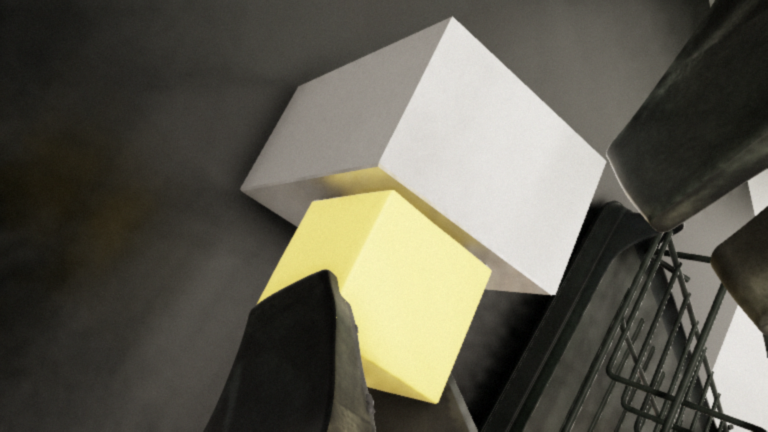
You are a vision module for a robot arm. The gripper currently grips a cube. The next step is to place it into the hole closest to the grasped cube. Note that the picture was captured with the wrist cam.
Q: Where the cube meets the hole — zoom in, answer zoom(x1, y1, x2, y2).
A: zoom(300, 80, 640, 420)
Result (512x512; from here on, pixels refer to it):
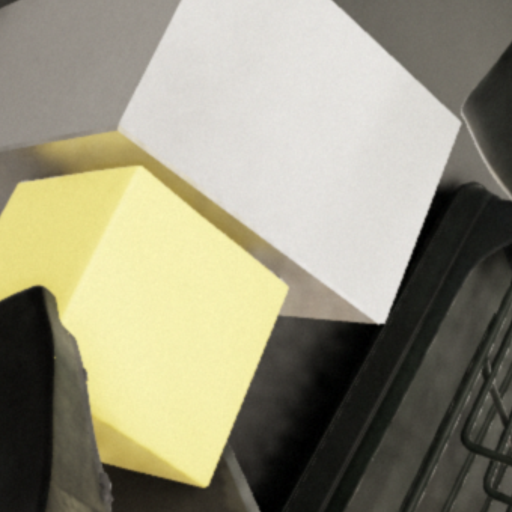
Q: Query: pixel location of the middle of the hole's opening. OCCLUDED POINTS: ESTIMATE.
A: (148,230)
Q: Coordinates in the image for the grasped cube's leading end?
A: (150,231)
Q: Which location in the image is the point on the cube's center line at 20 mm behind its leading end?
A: (98,340)
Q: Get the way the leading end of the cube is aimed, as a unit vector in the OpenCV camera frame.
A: [0.41, -0.84, 0.36]
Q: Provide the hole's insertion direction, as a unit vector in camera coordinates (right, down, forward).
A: [0.42, -0.86, 0.30]
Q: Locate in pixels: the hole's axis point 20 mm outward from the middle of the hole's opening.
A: (100,331)
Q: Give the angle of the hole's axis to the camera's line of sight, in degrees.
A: 73°
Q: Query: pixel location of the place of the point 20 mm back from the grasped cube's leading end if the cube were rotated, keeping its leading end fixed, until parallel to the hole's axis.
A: (98,342)
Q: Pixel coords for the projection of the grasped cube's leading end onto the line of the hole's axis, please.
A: (139,250)
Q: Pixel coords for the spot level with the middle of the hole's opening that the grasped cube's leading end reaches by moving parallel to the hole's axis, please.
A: (161,209)
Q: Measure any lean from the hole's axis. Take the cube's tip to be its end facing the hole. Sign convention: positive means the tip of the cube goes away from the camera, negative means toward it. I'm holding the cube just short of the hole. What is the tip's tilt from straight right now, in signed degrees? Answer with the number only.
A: 4
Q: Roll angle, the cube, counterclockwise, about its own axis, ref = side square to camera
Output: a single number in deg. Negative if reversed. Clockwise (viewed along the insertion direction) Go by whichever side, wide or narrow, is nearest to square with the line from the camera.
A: -33
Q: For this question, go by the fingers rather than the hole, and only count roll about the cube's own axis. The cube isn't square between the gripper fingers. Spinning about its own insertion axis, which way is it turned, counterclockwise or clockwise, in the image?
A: counterclockwise
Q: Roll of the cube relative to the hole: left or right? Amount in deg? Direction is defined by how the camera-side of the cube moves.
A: right, 3°
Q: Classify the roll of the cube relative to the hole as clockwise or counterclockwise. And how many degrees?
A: clockwise, 3°
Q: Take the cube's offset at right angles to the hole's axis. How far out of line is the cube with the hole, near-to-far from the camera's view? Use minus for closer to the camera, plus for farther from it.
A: -14 mm
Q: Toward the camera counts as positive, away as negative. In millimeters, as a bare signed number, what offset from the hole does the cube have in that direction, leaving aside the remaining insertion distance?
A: 14
